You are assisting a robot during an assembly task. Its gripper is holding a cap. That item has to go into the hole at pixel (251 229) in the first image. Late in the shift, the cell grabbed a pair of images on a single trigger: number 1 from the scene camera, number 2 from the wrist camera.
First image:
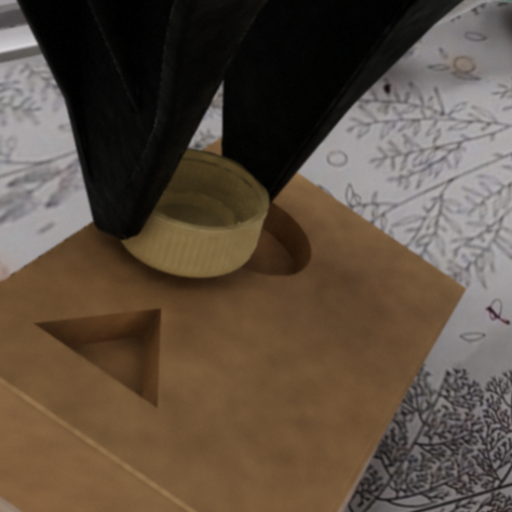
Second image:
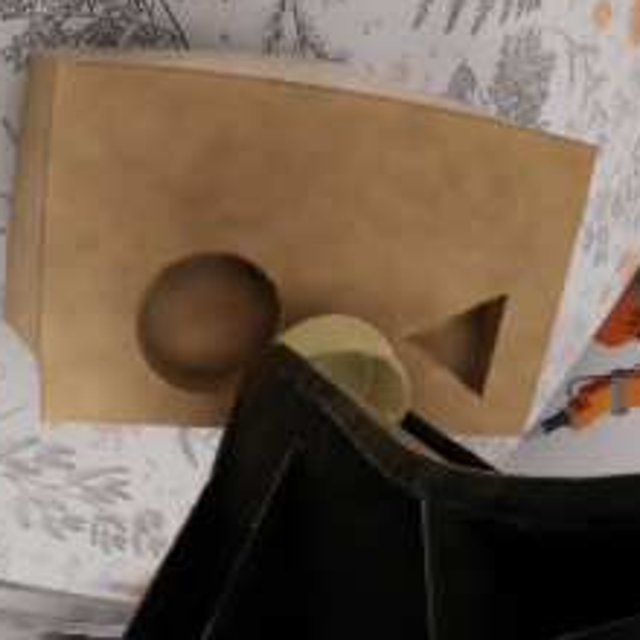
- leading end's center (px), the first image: [185, 237]
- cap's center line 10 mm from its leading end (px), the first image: [195, 200]
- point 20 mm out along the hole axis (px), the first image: [288, 166]
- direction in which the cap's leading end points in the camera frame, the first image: [-0.34, 0.82, 0.46]
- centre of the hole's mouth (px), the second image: [210, 325]
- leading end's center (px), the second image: [323, 371]
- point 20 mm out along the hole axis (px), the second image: [215, 361]
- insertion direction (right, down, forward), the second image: [-0.27, -0.44, 0.86]
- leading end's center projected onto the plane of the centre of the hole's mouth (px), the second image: [318, 362]
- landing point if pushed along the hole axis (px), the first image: [176, 253]
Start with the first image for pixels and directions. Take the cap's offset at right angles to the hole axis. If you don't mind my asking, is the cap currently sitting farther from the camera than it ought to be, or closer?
closer
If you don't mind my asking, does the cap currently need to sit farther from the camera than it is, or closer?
farther
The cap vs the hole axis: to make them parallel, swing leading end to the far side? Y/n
no
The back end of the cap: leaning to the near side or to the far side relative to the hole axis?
near side
